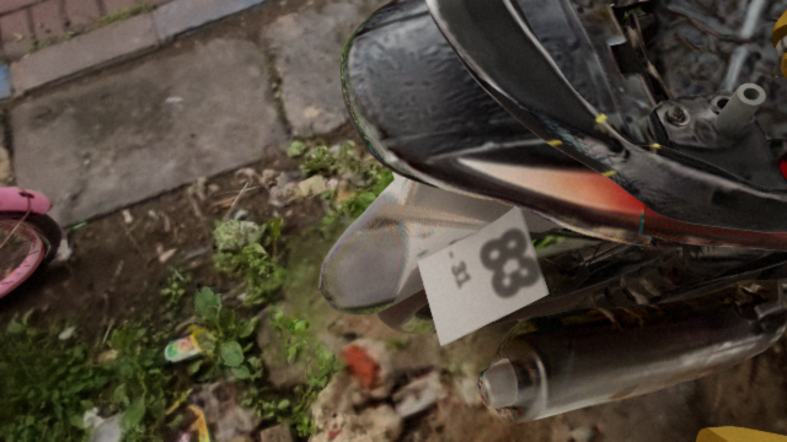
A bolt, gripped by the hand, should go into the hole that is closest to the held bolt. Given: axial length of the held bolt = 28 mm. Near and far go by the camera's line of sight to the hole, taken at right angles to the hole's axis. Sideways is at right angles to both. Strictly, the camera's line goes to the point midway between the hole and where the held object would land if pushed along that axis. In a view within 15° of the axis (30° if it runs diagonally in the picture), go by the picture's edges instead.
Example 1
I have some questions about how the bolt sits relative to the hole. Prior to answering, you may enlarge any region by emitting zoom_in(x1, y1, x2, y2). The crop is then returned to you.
zoom_in(657, 10, 787, 140)
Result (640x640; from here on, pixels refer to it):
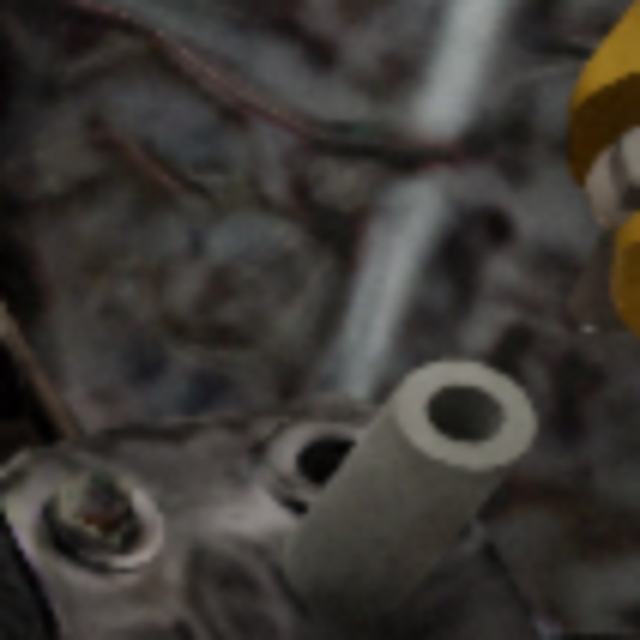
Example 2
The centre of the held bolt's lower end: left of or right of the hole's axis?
right
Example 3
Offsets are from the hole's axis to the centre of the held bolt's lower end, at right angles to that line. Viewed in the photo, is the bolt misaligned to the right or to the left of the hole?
Right
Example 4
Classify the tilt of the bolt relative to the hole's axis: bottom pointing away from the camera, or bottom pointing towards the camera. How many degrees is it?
Hard to tell from this view: somewhere between 8° towards and 21° away. I'd look again from closer, or from another side.
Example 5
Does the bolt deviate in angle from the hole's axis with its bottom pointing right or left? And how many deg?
Can't tell exactly from this view: probably between 0° and 29° right. I'd look again from closer, or from another side.
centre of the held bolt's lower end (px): (604, 311)
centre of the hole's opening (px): (465, 413)
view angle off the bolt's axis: 37°
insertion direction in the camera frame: [0.08, 0.41, 0.91]
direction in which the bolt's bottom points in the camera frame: [0.28, 0.38, 0.88]
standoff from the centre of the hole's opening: 20.4 mm
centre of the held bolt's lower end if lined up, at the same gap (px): (553, 300)
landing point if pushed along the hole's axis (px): (512, 425)
